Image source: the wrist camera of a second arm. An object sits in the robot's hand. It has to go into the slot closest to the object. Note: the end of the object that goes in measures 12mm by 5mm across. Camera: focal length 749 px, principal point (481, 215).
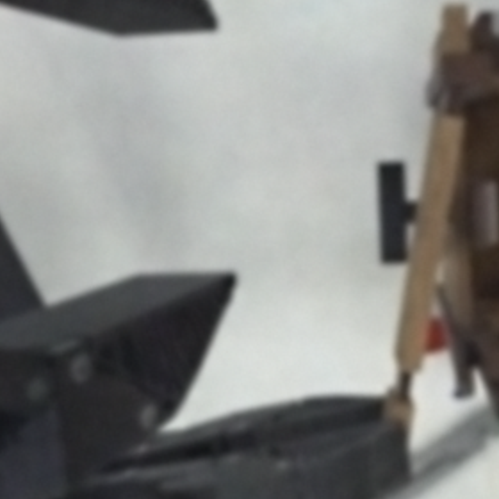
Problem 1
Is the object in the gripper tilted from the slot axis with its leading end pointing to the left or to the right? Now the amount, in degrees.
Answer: 12.4 degrees right
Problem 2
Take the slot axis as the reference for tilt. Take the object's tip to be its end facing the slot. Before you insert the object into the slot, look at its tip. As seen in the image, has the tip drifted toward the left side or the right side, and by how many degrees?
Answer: The right side, 12.4 degrees
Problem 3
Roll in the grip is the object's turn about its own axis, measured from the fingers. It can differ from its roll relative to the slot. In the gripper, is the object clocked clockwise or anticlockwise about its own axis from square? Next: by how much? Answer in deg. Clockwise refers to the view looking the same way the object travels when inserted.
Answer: Can't tell exactly from this view: somewhere between 22.0 degrees clockwise and 6.0 degrees anticlockwise. A closer look or another angle would help.
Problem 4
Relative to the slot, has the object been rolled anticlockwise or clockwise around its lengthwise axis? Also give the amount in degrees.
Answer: Can't tell exactly from this view: probably between 31.0 degrees clockwise and 3.0 degrees clockwise. A closer look or another angle would help.
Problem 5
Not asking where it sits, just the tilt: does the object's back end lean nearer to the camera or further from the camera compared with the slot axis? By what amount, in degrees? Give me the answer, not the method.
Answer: 0.6 degrees nearer
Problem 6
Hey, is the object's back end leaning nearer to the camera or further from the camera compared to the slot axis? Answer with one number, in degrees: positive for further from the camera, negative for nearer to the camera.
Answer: -0.6
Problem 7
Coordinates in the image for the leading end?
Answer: (452, 92)
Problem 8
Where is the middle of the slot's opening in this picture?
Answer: (457, 86)
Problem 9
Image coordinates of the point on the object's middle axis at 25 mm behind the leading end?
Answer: (441, 154)
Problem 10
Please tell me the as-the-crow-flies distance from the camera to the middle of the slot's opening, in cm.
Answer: 30.2 cm
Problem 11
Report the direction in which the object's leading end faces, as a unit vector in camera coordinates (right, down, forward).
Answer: [0.17, -0.98, -0.08]
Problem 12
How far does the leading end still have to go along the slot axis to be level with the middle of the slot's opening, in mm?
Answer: 2.1 mm
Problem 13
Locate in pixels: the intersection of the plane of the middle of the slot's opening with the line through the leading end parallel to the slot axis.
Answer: (451, 86)
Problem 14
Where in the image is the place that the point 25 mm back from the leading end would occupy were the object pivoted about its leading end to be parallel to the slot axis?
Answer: (455, 155)
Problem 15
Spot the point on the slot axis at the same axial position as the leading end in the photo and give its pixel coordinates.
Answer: (457, 92)
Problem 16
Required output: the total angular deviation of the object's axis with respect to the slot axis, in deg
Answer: 12.4
